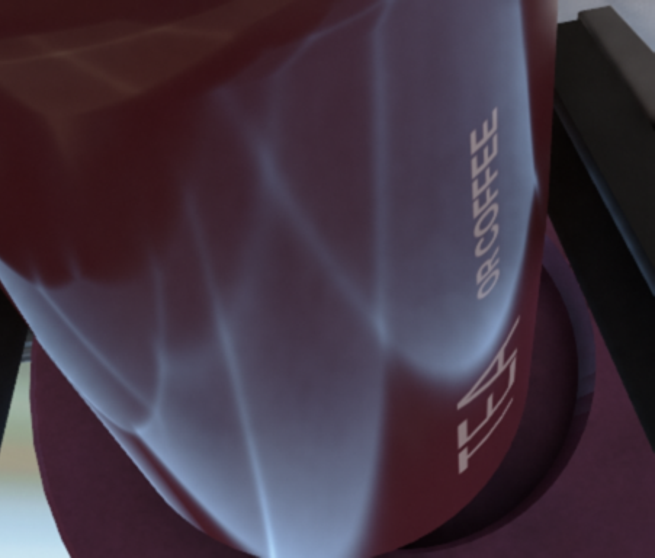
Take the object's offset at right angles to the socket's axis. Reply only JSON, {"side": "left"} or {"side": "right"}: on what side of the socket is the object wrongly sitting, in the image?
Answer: {"side": "left"}

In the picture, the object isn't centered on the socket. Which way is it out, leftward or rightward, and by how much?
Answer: Leftward, 16.5 mm

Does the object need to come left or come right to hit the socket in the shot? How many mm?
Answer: Right, 16.5 mm

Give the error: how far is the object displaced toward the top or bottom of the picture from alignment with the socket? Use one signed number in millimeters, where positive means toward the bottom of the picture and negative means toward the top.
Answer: +3.5 mm

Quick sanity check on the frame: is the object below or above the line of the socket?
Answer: Below

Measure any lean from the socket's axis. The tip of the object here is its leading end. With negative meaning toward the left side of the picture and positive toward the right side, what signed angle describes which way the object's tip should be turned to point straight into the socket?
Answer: -4°

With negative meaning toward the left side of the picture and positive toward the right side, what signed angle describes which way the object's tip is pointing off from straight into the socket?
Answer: +4°

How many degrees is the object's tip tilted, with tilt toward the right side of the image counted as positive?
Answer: 4°

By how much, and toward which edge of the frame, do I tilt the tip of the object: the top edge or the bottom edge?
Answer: 12° toward the top edge

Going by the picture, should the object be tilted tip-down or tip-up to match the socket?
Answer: tip-up

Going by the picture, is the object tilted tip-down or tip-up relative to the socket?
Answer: tip-down
